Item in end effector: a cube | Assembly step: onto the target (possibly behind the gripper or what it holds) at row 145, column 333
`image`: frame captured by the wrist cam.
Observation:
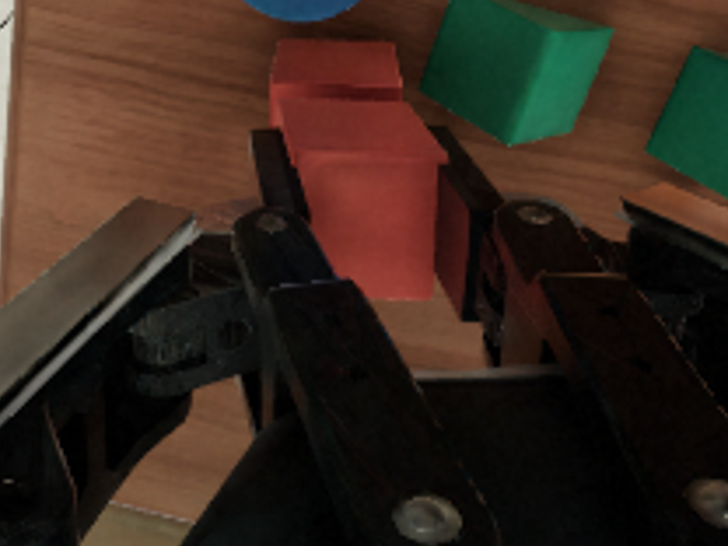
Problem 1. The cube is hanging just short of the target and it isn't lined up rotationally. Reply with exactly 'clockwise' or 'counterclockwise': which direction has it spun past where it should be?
clockwise
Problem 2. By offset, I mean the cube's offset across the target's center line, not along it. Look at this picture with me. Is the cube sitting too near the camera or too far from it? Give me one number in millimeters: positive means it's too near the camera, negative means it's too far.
-1.4 mm
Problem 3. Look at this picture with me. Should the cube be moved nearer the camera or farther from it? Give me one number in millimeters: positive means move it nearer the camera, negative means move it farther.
+1.4 mm
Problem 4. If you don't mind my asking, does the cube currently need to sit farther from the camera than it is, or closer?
closer
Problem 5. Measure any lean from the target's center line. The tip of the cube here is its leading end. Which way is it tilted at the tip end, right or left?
left
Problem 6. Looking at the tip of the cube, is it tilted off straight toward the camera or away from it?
Away
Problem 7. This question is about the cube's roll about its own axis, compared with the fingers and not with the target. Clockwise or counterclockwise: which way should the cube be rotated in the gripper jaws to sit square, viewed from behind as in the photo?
Counterclockwise
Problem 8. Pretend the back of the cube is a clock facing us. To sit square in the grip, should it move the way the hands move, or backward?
It should move backward, 4°.
